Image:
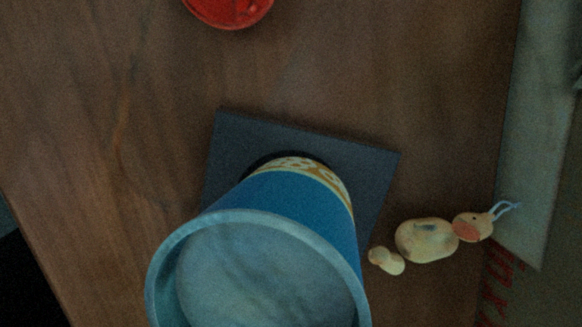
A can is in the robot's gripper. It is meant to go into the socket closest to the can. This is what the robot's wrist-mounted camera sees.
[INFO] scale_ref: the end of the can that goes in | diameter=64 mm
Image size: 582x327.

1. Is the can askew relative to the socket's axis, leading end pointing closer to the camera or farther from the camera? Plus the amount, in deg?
farther, 9°
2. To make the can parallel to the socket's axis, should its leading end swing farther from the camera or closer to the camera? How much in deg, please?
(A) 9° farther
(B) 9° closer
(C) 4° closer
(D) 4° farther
B
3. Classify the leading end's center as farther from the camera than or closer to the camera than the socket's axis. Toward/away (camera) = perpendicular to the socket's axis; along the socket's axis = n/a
farther
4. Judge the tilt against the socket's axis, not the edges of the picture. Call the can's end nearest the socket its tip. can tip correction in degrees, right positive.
-14
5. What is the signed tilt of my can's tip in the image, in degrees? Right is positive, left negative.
14°
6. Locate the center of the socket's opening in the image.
[288, 202]
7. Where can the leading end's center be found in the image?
[294, 211]
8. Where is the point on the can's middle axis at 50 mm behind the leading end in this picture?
[273, 263]
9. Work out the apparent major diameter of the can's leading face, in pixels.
113 px
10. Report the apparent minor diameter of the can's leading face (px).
103 px
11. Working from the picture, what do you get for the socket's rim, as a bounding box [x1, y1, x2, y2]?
[233, 150, 341, 247]
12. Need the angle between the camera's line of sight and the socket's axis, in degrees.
27°
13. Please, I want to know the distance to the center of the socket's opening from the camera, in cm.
15.7 cm
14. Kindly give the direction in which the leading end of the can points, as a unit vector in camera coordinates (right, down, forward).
[0.17, -0.21, 0.96]
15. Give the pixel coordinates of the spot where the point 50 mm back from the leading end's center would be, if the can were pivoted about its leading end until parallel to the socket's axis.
[308, 274]
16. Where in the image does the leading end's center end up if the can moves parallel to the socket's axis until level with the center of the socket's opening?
[292, 203]
